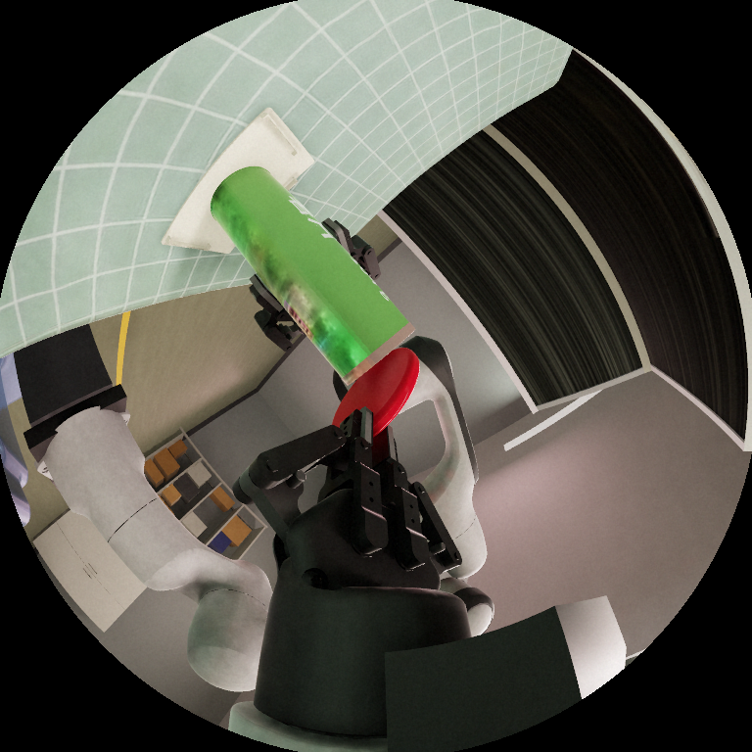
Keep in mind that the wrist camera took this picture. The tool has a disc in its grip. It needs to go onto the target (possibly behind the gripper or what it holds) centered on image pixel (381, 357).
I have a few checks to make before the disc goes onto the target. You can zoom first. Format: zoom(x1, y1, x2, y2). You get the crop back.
zoom(270, 300, 470, 500)
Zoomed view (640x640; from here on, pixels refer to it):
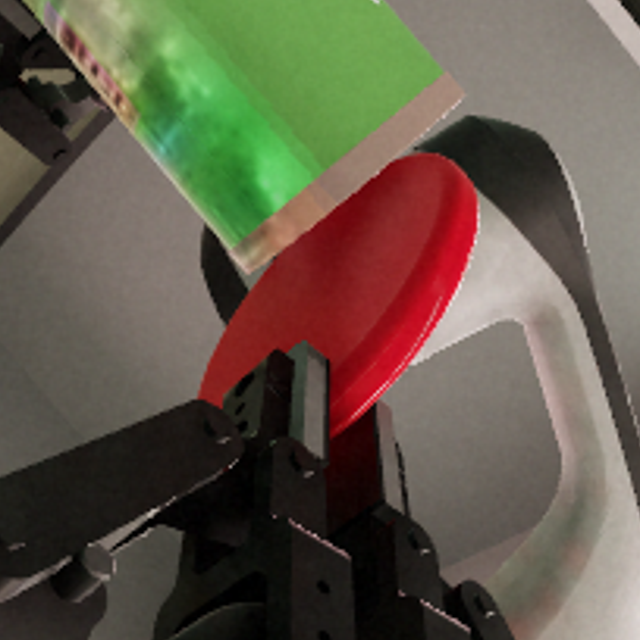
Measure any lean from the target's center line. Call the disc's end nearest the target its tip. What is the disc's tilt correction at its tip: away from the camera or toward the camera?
The tip needs 14° away from the camera.
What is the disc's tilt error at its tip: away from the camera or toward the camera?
The tip is off by 14° toward the camera.
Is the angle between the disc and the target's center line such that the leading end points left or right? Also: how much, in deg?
Left, 9 deg
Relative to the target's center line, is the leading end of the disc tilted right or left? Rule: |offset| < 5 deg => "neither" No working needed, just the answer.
Left
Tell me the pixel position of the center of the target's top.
(355, 183)
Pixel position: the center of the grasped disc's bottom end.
(311, 290)
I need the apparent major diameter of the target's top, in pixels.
284 px
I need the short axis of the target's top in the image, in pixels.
11 px
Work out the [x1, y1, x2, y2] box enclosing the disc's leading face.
[191, 149, 449, 447]
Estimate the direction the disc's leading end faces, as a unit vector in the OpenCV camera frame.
[-0.72, -0.62, -0.32]
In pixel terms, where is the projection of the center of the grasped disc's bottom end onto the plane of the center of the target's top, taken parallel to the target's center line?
(274, 248)
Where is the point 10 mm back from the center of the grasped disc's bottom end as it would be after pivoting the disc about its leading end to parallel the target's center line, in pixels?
(335, 319)
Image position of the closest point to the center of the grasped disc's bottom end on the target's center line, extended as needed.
(394, 229)
